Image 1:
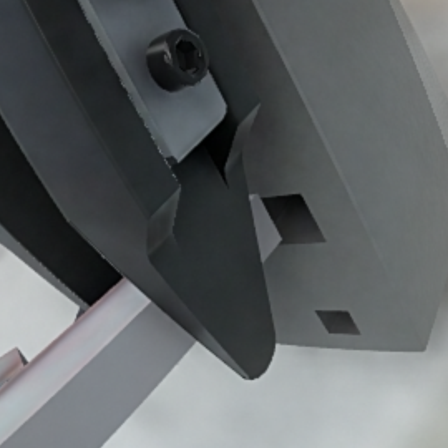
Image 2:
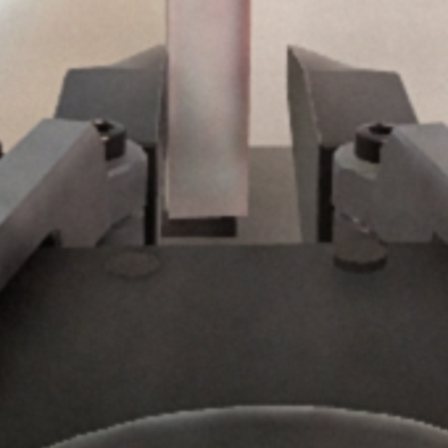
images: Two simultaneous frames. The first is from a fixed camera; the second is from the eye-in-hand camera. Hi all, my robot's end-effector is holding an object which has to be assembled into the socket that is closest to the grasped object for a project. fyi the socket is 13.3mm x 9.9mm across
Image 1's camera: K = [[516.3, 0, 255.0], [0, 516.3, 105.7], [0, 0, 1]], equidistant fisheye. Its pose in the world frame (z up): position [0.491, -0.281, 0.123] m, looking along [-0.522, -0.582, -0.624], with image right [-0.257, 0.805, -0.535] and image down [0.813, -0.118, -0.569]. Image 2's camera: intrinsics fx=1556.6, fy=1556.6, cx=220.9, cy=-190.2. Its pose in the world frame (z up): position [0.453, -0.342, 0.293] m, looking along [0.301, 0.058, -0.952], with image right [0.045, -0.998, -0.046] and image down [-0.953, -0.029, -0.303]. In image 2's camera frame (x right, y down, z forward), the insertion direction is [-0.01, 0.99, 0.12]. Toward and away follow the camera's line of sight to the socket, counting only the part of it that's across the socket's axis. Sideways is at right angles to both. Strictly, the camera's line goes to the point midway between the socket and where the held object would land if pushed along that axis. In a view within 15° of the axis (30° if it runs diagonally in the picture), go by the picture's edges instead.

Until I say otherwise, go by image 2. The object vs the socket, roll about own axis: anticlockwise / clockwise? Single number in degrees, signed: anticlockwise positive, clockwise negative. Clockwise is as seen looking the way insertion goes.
4

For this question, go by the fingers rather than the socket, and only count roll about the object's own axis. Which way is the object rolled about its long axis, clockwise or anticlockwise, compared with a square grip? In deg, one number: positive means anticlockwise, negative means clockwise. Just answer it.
5

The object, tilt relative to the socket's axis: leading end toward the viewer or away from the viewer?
Away

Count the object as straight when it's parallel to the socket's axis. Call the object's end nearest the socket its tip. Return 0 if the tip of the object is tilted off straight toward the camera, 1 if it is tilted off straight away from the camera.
1

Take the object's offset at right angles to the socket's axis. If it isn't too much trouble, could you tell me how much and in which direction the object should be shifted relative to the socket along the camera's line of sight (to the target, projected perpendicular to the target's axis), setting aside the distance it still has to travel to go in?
4.4 mm away from the camera

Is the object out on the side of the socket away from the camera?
No

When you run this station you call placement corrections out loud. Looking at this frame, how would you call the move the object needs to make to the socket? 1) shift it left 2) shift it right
1

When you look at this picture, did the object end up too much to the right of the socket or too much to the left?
right

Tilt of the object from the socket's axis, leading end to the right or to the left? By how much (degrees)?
1° right
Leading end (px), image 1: (242, 221)
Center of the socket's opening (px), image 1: (278, 221)
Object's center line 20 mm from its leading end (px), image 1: (162, 306)
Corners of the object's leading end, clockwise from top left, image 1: (204, 204), (258, 192), (282, 238), (228, 246)
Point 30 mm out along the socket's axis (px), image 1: (176, 374)
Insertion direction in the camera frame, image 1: [0.45, -0.50, 0.74]
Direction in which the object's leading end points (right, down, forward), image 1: [0.48, -0.39, 0.79]
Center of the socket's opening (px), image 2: (191, 224)
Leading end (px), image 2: (205, 203)
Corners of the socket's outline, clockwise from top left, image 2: (145, 210), (235, 211), (238, 237), (144, 237)
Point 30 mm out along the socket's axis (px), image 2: (193, 21)
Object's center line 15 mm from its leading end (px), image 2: (204, 105)
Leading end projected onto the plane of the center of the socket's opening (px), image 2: (205, 236)
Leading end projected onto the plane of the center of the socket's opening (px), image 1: (256, 201)
